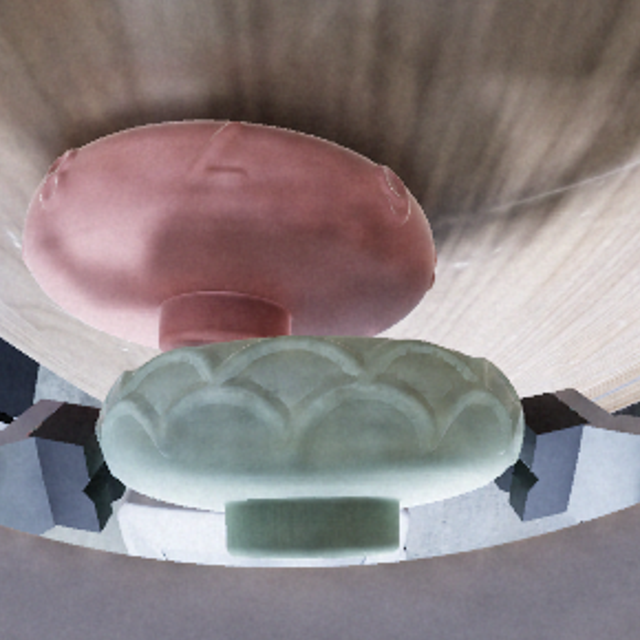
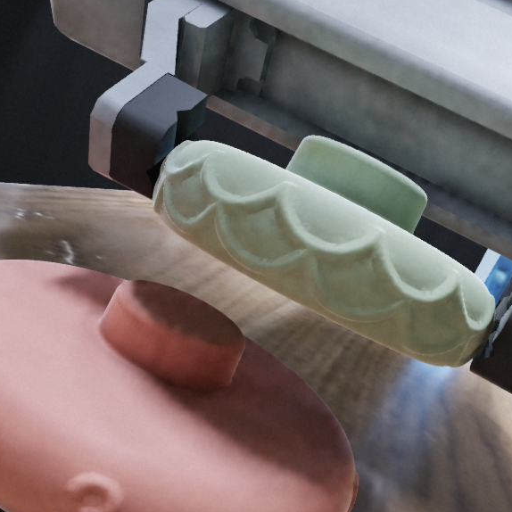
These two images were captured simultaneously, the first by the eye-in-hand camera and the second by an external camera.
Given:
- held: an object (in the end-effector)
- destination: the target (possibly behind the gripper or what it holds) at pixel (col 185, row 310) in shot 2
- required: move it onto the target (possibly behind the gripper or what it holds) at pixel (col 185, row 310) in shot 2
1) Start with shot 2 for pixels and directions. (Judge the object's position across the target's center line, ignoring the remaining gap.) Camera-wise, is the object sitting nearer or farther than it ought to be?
farther

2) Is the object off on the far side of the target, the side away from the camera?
Yes

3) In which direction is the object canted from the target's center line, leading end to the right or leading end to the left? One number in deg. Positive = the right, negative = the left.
-0.9

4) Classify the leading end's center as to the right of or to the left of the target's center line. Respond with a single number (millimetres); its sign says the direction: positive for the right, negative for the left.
17.8

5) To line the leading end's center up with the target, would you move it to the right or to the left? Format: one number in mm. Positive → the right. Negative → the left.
-17.8

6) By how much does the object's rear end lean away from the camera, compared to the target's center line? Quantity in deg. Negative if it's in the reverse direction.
8.1

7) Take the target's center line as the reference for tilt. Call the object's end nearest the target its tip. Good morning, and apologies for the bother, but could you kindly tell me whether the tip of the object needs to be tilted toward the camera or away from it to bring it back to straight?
Away
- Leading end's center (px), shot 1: [309, 404]
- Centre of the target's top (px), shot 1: [223, 357]
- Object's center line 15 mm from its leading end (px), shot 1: [311, 489]
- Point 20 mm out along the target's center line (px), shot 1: [220, 457]
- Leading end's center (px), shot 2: [300, 293]
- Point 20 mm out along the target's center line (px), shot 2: [232, 212]
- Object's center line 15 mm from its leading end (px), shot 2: [337, 222]
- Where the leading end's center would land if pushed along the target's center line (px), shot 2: [274, 343]
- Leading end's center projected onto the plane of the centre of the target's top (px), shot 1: [307, 344]

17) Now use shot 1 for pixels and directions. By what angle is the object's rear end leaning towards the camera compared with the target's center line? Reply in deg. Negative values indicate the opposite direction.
8.1

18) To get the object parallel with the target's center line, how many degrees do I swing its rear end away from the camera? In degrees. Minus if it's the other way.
8.1
